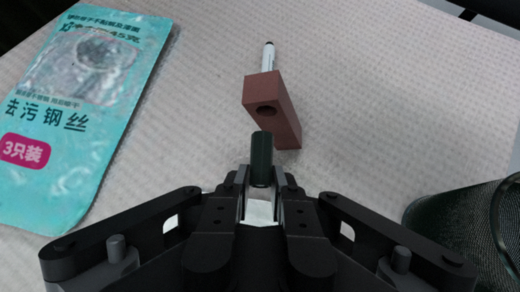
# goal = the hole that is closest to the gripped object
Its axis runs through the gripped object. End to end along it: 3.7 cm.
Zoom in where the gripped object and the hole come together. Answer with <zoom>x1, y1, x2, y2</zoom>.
<zoom>210, 70, 340, 200</zoom>
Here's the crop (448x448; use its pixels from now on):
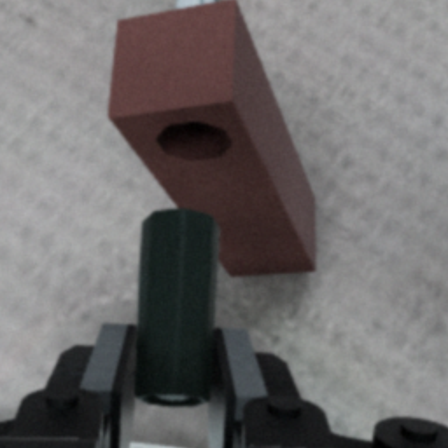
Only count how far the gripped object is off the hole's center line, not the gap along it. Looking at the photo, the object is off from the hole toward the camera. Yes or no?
Yes
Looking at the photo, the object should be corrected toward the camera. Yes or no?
No
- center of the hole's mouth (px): (194, 142)
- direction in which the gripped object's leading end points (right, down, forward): [0.05, -0.93, 0.37]
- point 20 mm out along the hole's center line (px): (189, 223)
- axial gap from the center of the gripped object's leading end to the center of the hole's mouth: 2.33 cm
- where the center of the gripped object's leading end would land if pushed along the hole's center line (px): (186, 126)
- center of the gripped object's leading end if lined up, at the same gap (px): (188, 236)
